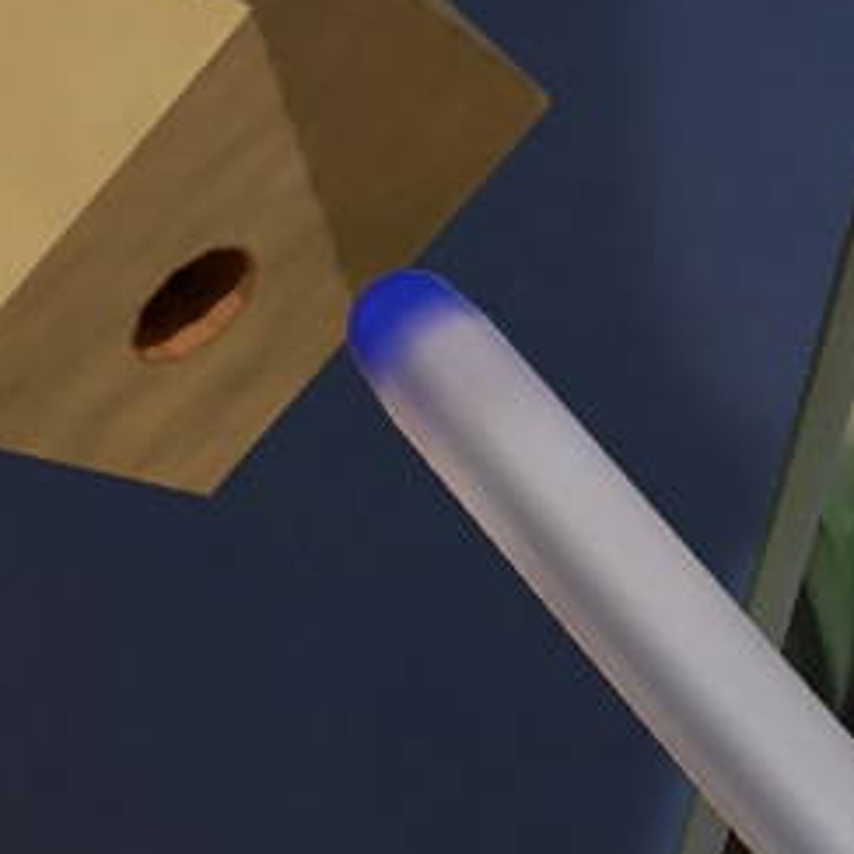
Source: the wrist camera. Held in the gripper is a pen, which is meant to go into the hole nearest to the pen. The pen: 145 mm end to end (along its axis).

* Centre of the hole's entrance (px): (195,304)
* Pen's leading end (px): (381,300)
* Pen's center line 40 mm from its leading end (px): (775,763)
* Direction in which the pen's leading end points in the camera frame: [-0.63, -0.73, 0.27]
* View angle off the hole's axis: 61.2 degrees
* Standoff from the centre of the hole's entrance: 9.0 mm
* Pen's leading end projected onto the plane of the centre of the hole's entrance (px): (294,211)

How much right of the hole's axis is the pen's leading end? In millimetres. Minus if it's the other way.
+8.9

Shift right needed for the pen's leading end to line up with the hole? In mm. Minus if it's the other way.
-8.9

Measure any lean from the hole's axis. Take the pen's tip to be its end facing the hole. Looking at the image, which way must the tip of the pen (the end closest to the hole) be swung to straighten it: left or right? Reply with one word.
left

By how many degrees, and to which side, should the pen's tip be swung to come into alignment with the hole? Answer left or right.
4.0 degrees, left
